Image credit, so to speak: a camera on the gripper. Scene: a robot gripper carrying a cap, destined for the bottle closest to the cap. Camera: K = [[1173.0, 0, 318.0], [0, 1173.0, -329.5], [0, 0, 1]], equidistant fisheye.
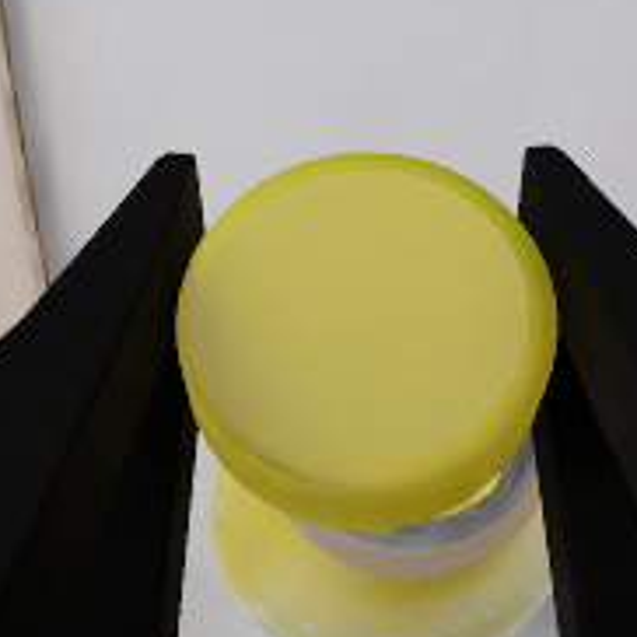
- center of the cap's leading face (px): (364, 368)
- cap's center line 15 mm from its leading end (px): (367, 321)
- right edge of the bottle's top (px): (542, 414)
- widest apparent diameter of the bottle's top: 251 px
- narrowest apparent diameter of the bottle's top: 229 px
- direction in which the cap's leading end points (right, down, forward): [0.02, 0.75, 0.66]
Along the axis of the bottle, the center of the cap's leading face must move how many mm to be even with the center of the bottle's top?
Can't tell exactly from nearly end-on: roughly 10 to 24 mm. A look from the side would settle it.
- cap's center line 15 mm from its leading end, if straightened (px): (366, 326)
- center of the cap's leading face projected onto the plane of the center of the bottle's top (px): (362, 404)
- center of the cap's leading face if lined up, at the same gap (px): (426, 387)
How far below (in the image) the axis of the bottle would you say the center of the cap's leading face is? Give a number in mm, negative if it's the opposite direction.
-2.1
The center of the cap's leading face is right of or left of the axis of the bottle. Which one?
left
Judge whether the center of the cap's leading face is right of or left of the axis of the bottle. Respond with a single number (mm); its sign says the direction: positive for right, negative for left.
-5.5
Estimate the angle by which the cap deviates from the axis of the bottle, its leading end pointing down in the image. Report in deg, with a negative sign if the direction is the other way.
1
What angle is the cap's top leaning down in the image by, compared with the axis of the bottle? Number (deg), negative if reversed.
-1
